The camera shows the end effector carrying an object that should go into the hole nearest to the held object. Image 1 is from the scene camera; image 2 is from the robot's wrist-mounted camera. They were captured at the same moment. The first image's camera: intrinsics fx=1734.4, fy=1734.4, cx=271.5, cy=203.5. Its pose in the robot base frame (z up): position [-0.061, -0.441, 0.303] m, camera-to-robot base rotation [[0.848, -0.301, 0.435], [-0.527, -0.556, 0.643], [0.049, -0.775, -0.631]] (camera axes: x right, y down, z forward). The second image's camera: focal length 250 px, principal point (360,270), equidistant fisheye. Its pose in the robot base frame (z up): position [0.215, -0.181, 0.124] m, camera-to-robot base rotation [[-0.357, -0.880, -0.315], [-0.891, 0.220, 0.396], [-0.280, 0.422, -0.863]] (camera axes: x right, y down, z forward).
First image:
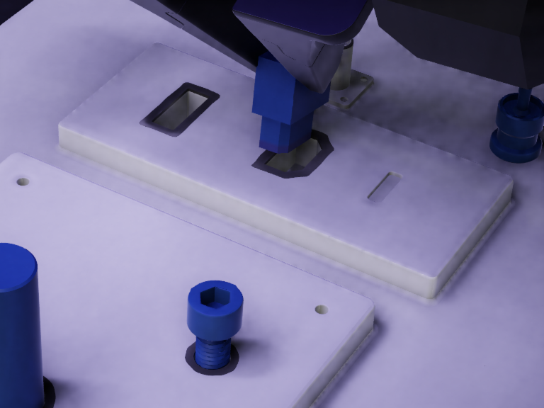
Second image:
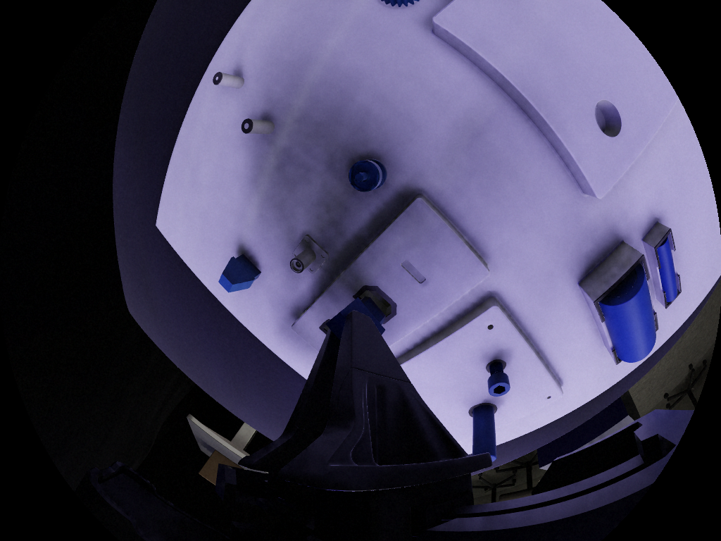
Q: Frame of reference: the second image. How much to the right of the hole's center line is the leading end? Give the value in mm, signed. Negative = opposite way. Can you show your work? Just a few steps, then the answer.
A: Leading end at (372,310), hole at (376,303)
Gap along the axis ≈ 2.9 mm
Pushed straight in, it lands at (374,307)
Its miss has a component of 1.0 px to the left
Scale that way ≈ 1.87 px/mm
Offset = 1.0 / 1.87 = 0.5 mm
So: -0.5
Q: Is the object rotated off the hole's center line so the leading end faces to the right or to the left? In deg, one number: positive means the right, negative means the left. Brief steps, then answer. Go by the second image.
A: Leading end at (372,310)
10 mm back along its center line: (364,318)
If it were straight, that would be at (368,321)
The difference has a component of 4.3 px to the left
At about 2.02 px/mm, that's 4.3 / 2.02 = 2.1 mm
Its rear end leans asin(2.1 / 10) = 12° that way, so its leading end points to the right
So: 12
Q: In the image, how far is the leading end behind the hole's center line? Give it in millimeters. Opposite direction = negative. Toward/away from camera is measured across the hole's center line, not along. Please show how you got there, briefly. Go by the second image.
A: The second image: leading end at (372,310), hole at (376,303)
The first image: leading end at (286,141), hole at (296,152)
Let g be the gap along the axis, d the offset away from the second image's camera, and s the offset to the right in the second image
s ≈ -0.5 mm
In the second image it looks 4.1 mm out along the axis: 0.58 g + 0.82 d = 4.1
In the first image it looks 2.8 mm out along the axis: 0.8 g + 0.04 d - 0.61 s = 2.8
Solving: g = 3.0 mm, d = 2.9 mm
So: 2.9
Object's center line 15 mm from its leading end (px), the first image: (292,91)
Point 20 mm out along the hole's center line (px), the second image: (367,326)
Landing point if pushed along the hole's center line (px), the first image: (286,150)
